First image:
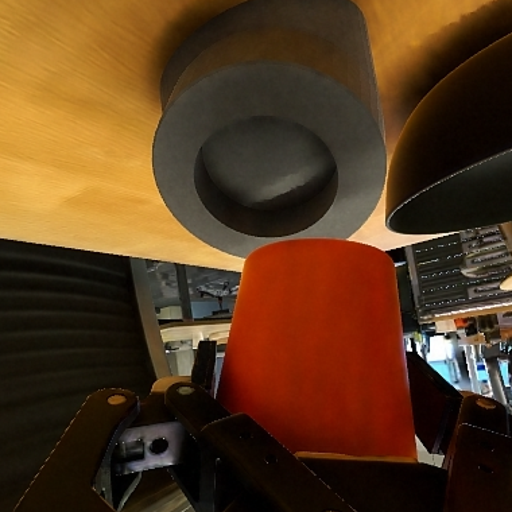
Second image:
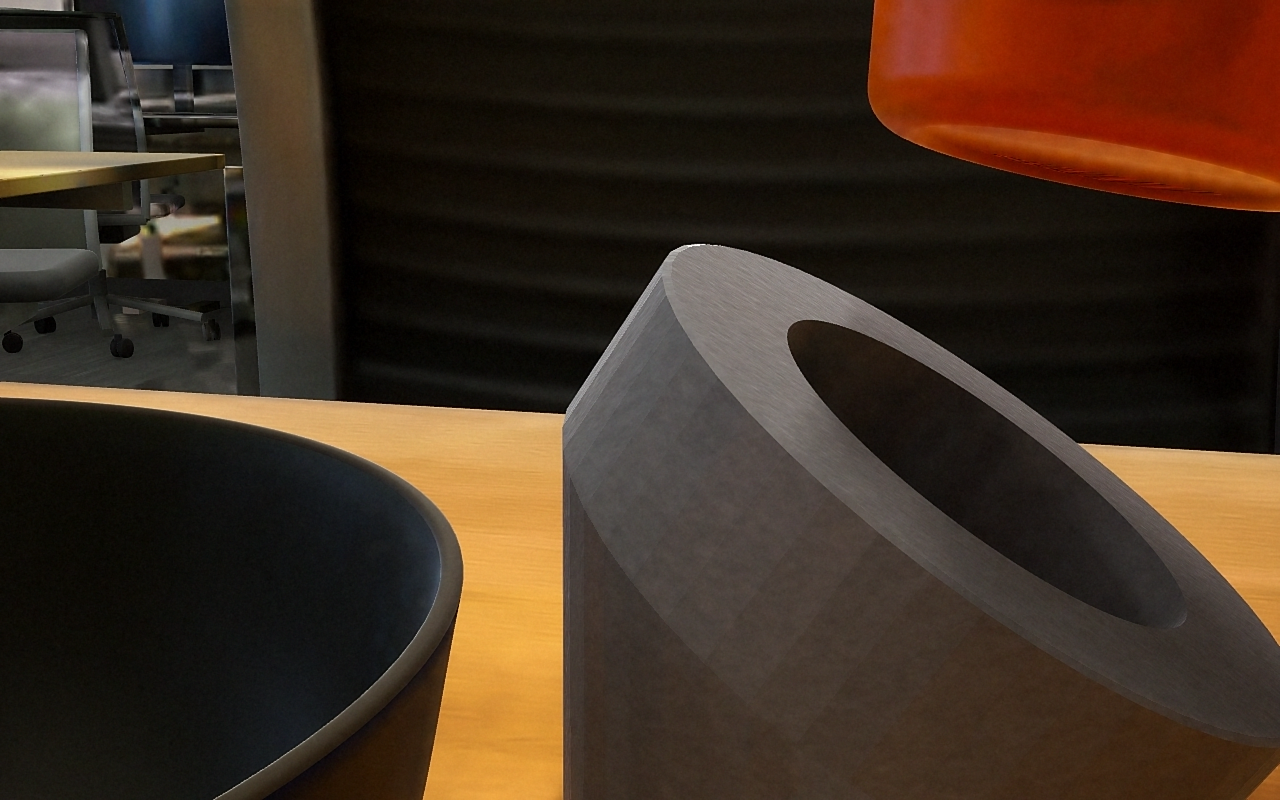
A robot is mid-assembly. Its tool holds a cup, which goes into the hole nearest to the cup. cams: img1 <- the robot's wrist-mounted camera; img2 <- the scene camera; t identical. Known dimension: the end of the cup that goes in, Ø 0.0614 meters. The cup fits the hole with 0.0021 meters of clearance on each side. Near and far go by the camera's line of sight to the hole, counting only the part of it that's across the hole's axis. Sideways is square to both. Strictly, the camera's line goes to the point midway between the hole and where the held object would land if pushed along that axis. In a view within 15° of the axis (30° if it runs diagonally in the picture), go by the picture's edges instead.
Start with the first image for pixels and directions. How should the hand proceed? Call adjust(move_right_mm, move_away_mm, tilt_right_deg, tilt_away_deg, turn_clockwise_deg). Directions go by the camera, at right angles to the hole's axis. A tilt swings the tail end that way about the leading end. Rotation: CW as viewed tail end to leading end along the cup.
adjust(-25.6, 0.5, -3, -26, 0)
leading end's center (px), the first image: (316, 258)
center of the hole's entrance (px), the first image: (264, 185)
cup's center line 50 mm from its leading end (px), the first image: (310, 387)
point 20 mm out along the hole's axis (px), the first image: (258, 216)
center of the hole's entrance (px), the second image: (985, 463)
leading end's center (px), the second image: (1102, 169)
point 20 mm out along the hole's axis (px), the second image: (1076, 347)
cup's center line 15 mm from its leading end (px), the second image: (1132, 40)
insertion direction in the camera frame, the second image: [-0.53, 0.78, 0.33]
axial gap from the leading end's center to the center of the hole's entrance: 42 mm
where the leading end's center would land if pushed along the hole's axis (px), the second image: (892, 448)
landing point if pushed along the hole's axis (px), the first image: (320, 189)
